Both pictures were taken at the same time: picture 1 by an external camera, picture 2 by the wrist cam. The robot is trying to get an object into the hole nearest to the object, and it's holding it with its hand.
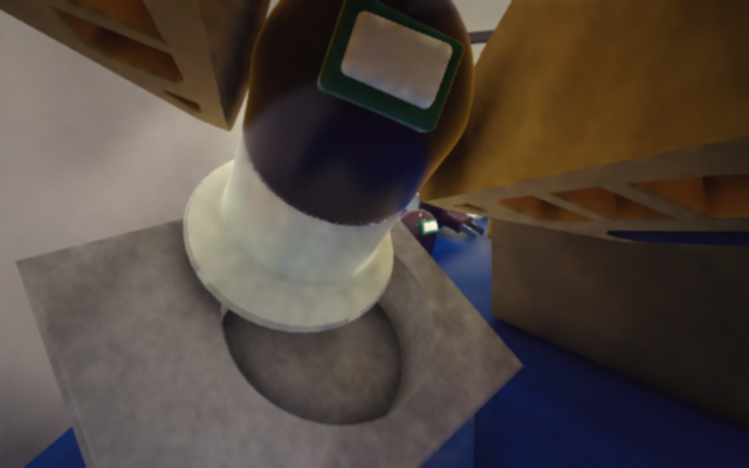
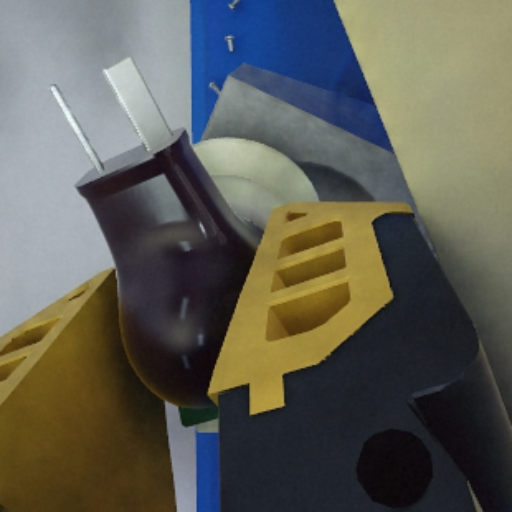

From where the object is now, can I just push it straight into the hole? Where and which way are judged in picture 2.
Not yet. Swing the object's tail end 5° left, pivoting on its leading end. Move the object 19.2 mm right and 2.4 mm farther from the camera. Then slide it straight in.
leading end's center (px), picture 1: (297,235)
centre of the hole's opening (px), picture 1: (337,308)
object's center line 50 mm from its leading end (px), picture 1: (383,46)
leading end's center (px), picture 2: (231,223)
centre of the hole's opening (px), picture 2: (298,246)
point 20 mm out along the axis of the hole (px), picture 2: (290,283)
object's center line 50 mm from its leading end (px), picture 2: (201,342)
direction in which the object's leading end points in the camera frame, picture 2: [0.12, -0.38, 0.92]
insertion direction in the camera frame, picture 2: [0.20, -0.33, 0.92]
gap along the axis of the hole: 4.4 mm
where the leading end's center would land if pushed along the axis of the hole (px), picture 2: (235,216)
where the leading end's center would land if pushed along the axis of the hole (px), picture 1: (293,246)
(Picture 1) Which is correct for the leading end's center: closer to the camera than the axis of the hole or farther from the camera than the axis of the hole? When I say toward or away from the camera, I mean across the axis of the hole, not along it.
farther
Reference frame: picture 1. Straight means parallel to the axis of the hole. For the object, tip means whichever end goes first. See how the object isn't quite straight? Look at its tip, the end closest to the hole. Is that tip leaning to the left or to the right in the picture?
Left
